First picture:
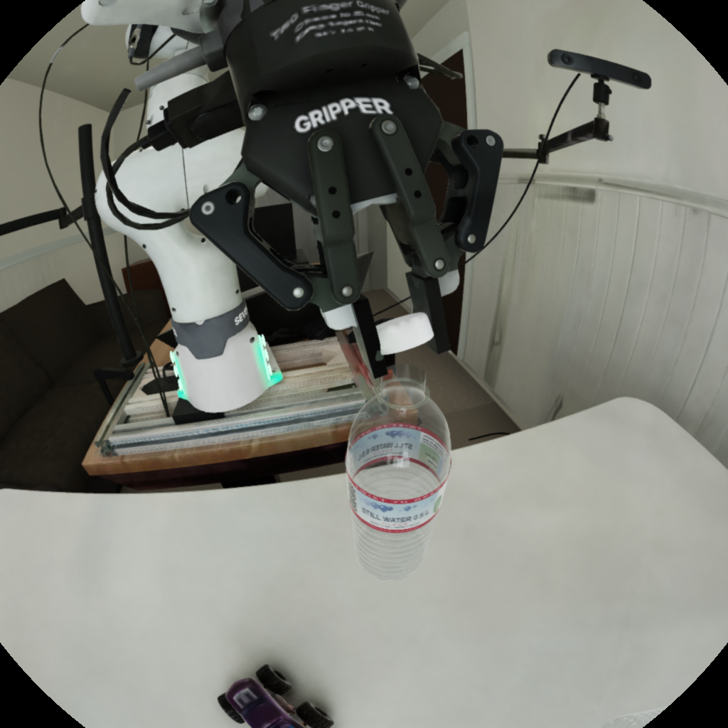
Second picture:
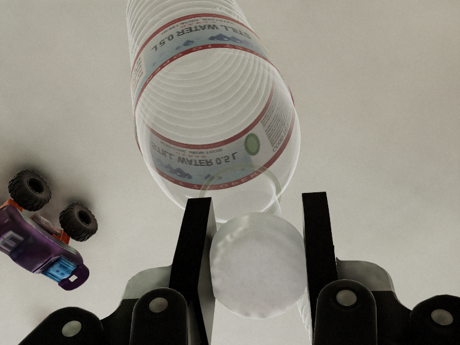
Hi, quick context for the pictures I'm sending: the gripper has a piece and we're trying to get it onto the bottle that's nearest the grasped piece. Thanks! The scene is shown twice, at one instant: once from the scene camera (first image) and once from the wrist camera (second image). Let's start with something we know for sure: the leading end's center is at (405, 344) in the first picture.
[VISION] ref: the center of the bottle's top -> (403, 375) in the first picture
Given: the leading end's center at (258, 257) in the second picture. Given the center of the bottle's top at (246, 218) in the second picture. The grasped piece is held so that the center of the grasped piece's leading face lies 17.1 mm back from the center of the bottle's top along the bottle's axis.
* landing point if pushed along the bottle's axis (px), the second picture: (246, 219)
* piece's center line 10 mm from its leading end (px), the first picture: (398, 323)
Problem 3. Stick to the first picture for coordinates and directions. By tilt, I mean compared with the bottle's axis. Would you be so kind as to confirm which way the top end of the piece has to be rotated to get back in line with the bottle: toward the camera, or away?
Toward
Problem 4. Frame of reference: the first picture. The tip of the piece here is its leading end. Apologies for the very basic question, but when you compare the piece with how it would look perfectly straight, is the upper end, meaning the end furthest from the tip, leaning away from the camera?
Yes
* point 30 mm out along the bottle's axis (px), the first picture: (405, 318)
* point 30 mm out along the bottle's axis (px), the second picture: (267, 289)
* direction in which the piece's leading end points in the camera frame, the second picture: [0.08, -0.28, 0.96]
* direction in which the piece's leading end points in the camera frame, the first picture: [0.32, 0.93, 0.20]
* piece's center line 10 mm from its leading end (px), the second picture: (256, 273)
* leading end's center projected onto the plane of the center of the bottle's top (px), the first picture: (404, 375)
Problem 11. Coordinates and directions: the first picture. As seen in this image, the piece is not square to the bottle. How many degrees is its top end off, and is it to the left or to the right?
18.9 degrees, to the left
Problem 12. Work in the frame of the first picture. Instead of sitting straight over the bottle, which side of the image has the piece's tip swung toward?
Right
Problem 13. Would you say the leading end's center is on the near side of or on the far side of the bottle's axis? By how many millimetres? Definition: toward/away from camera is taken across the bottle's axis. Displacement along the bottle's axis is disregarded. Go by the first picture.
near side, 0.4 mm
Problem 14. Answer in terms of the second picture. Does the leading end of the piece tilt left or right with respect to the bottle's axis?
right
